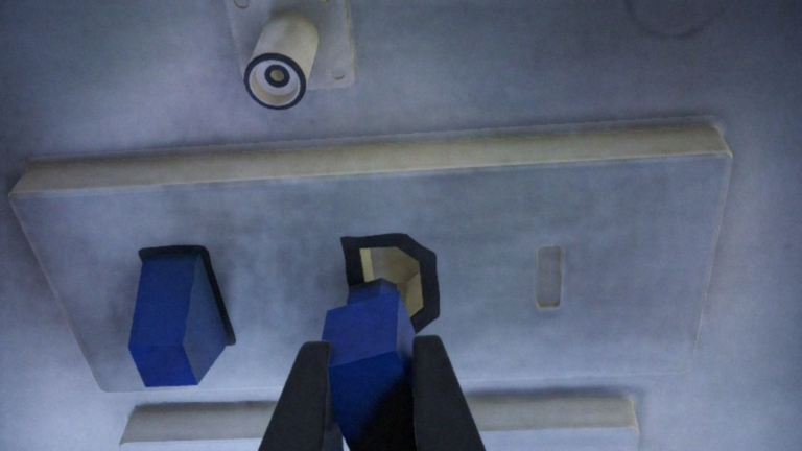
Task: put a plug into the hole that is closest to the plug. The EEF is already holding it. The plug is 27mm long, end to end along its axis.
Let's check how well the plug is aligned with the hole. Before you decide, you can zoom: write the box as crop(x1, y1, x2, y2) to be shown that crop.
crop(210, 101, 560, 451)
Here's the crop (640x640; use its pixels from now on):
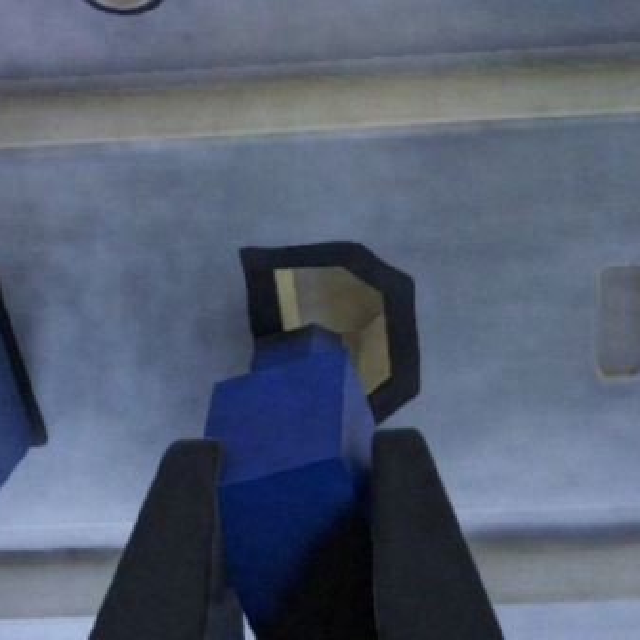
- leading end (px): (323, 402)
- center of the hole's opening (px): (332, 343)
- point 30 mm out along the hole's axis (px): (317, 596)
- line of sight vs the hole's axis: 42°
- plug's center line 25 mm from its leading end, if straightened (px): (309, 620)
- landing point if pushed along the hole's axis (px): (326, 364)
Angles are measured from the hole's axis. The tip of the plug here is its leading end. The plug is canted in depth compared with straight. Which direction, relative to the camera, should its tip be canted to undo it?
Toward the camera
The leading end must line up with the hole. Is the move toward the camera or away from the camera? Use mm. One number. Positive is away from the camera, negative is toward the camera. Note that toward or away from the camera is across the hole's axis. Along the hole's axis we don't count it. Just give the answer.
-2.9
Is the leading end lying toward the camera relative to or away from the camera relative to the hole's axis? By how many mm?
away, 2.9 mm
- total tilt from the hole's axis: 13°
